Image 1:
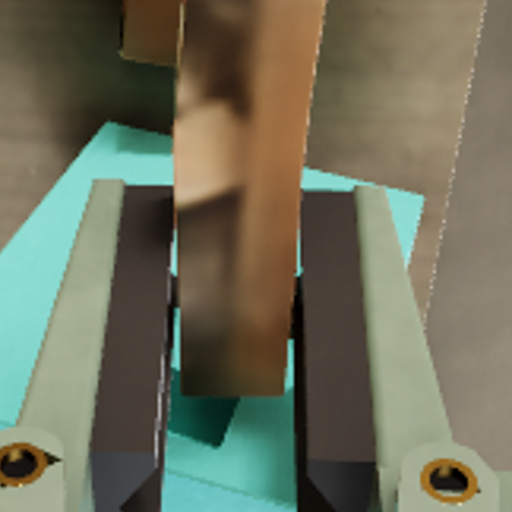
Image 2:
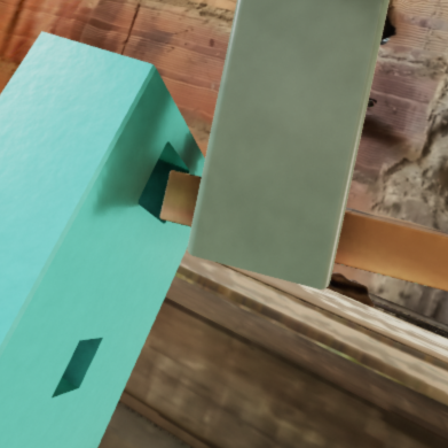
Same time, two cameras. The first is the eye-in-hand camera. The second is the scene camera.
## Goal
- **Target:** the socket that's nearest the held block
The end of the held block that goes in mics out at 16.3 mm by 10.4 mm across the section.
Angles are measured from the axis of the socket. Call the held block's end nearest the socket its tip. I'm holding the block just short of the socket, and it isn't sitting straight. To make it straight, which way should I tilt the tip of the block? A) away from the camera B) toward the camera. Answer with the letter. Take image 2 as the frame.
A
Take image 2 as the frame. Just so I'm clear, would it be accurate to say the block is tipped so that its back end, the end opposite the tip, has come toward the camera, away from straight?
No
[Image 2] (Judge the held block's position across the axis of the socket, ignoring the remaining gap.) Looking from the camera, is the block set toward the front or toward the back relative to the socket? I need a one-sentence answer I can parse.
It is set toward the front.
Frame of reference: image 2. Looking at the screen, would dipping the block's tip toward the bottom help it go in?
No
